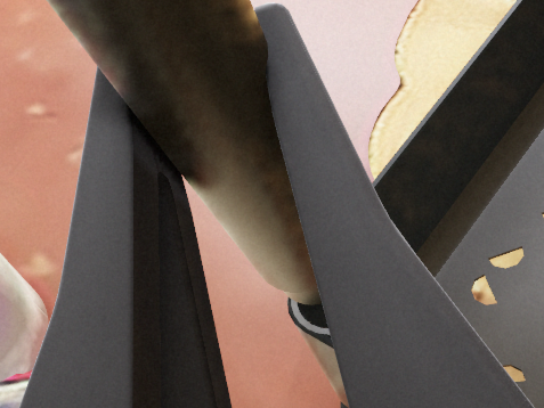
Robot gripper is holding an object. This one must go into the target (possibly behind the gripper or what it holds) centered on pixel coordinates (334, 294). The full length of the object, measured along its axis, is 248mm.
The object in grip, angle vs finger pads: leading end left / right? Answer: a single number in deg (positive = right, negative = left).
0

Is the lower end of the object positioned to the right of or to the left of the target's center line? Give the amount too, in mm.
left, 1.9 mm

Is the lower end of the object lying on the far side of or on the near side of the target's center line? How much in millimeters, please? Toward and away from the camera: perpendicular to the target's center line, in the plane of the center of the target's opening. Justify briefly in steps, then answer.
Leading end at (312, 270), target at (334, 294)
Gap along the axis ≈ 4.7 mm
Pushed straight in, it lands at (318, 283)
Its miss has a component of 17.1 px to the far side
Scale that way ≈ 4.36 px/mm
Offset = 17.1 / 4.36 = 3.9 mm
So: far side, 3.9 mm

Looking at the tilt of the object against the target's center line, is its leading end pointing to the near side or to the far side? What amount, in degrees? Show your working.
If it were straight, the object would be seen about 35° from end-on
It's seen about 16° from end-on
Its tail end leans 35 - 16 = 19° to the near side, so its leading end points to the far side
So: far side, 19 degrees
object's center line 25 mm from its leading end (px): (291, 233)
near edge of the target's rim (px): (347, 323)
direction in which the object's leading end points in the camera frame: [0.19, 0.36, 0.92]
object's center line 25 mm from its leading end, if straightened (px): (277, 192)
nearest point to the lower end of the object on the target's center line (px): (328, 281)
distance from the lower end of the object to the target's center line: 4.4 mm
